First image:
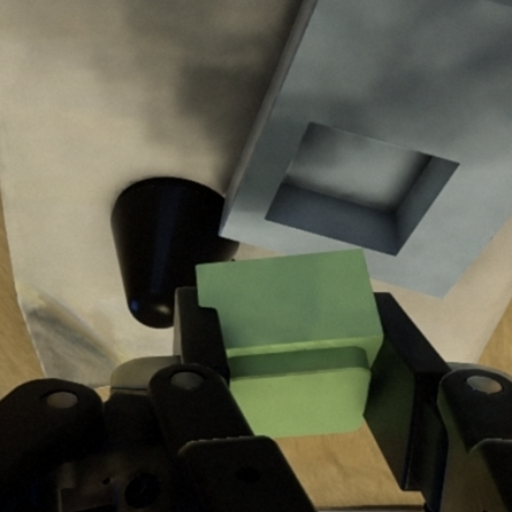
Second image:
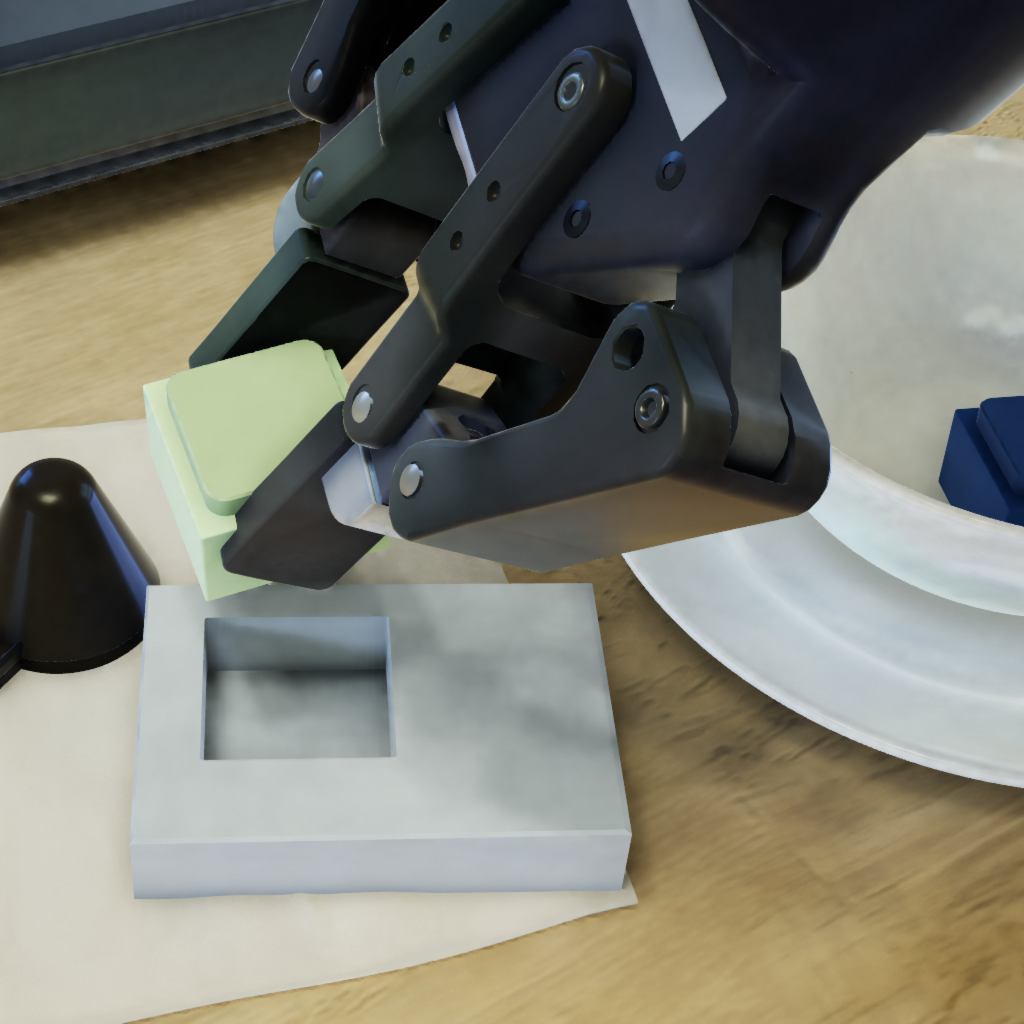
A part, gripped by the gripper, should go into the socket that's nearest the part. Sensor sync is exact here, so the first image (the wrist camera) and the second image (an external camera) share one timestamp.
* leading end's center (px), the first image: (279, 300)
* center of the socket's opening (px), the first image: (355, 193)
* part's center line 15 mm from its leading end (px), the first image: (289, 365)
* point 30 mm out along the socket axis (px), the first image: (351, 296)
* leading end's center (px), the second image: (268, 499)
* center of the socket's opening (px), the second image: (298, 685)
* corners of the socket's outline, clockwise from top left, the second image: (204, 617), (389, 616), (396, 757), (199, 760)
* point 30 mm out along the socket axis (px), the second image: (298, 564)
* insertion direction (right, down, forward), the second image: [-0.08, 0.73, 0.68]
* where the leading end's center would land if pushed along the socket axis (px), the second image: (269, 629)
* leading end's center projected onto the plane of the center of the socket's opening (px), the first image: (291, 191)

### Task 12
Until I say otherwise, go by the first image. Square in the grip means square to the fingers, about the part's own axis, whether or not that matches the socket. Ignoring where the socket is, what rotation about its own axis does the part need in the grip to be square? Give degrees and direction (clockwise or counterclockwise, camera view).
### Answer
9° clockwise

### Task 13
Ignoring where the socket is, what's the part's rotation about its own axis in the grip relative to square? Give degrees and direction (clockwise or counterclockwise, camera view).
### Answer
9° counterclockwise

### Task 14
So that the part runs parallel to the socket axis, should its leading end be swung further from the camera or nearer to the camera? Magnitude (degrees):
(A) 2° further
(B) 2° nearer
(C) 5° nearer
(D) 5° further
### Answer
D

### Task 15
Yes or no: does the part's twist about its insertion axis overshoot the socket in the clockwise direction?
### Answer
No

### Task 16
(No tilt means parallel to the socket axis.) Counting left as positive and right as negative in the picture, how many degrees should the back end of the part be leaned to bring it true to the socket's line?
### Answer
13°

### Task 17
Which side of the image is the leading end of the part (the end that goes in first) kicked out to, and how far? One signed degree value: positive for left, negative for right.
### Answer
13°

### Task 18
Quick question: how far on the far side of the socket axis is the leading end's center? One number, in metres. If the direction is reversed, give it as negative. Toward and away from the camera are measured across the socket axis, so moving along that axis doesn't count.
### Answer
+0.001

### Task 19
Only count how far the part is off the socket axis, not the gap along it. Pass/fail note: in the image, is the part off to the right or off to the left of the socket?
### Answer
Off to the left

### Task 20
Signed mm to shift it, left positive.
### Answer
-14 mm

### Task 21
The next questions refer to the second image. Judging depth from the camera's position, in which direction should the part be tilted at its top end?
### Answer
Away from the camera's position

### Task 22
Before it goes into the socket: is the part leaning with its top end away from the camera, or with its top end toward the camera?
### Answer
toward
